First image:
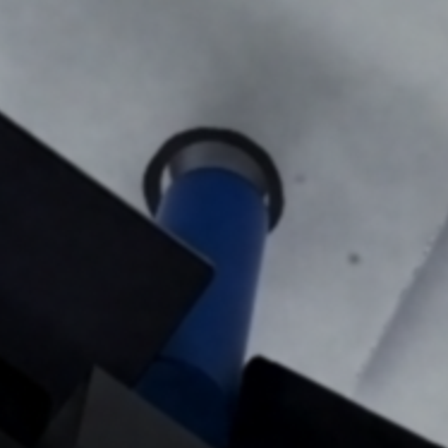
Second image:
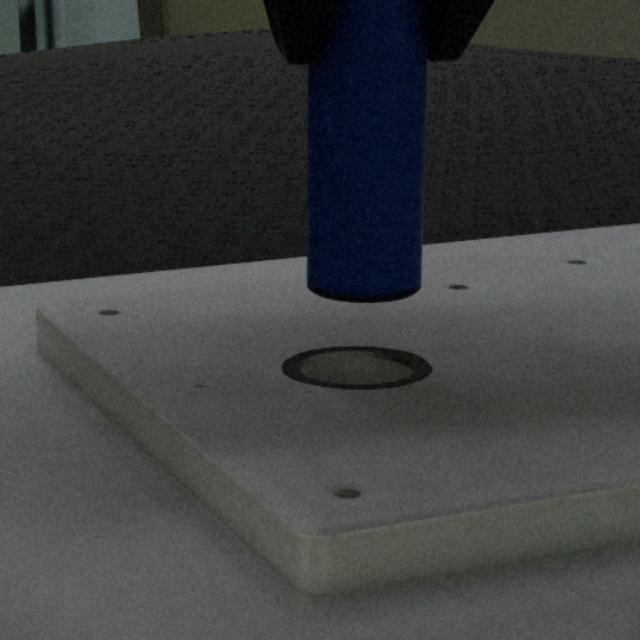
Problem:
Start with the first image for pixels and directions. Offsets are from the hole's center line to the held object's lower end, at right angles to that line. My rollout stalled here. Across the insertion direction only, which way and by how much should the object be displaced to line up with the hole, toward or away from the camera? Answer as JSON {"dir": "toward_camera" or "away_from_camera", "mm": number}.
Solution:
{"dir": "away_from_camera", "mm": 3.0}
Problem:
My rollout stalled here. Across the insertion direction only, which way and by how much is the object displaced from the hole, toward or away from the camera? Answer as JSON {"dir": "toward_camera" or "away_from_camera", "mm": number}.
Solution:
{"dir": "toward_camera", "mm": 3.0}
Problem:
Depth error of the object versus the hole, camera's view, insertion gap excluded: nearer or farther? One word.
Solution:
nearer
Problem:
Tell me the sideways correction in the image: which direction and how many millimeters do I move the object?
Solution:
Left, 1.0 mm
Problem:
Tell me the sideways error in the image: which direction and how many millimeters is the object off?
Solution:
Right, 1.0 mm
